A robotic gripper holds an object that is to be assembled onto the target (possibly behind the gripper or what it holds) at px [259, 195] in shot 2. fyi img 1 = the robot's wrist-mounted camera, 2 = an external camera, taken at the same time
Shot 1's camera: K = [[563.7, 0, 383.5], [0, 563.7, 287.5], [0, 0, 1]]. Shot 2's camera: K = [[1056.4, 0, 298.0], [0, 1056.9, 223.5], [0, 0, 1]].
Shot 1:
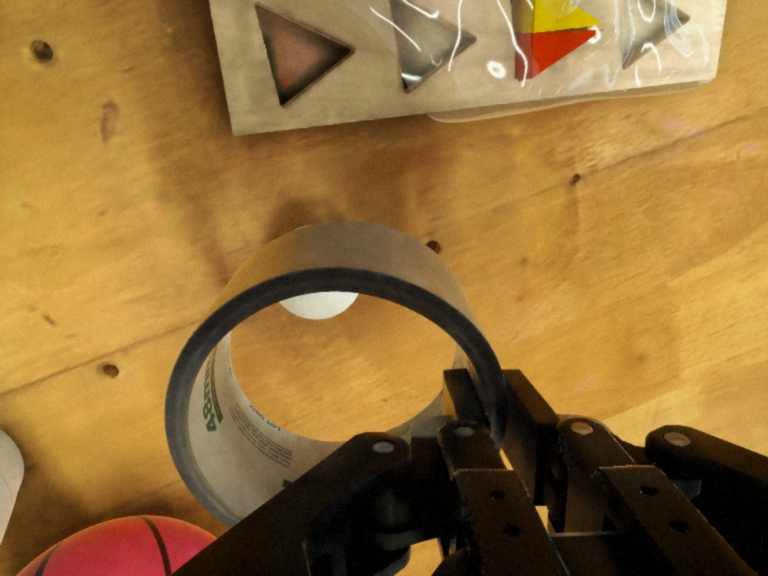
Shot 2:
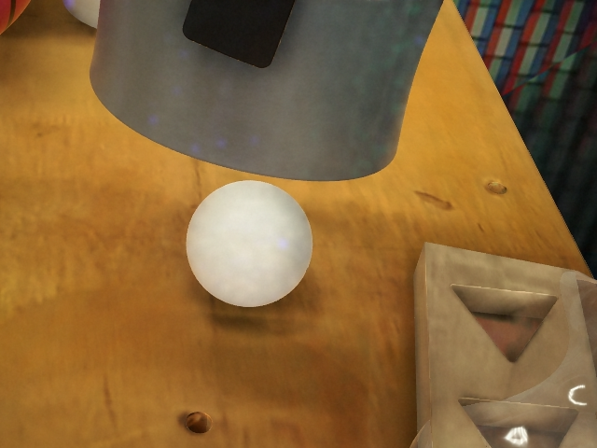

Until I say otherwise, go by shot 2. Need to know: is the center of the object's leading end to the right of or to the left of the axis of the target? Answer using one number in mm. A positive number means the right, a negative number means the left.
-8.6
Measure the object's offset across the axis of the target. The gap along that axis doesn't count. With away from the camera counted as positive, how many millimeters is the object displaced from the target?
-1.2 mm
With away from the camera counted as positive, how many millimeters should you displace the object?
1.2 mm
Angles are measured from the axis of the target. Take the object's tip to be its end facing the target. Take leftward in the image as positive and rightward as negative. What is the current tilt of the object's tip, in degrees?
3°
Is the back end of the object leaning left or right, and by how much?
Right, 3°
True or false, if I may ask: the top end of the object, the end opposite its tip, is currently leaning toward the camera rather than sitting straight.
False
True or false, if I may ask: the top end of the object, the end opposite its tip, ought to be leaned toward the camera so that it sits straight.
True
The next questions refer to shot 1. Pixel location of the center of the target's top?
(322, 289)
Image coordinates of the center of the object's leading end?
(341, 346)
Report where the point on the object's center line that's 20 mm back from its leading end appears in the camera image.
(338, 374)
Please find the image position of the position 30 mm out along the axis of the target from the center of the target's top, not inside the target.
(334, 322)
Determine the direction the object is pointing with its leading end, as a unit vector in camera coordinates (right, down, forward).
[-0.02, -0.34, 0.94]
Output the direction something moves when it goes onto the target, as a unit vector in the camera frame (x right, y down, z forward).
[-0.23, -0.37, 0.90]
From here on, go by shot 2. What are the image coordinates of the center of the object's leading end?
(246, 104)
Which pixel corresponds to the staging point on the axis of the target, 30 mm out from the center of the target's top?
(275, 114)
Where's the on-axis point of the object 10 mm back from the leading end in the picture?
(254, 71)
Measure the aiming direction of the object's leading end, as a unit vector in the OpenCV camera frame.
[-0.25, 0.86, 0.44]
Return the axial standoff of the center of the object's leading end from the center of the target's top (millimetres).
32.1 mm
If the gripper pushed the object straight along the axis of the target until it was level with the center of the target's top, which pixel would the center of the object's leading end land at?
(230, 192)
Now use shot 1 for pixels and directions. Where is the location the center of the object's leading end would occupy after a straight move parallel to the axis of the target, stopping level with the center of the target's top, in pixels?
(328, 308)
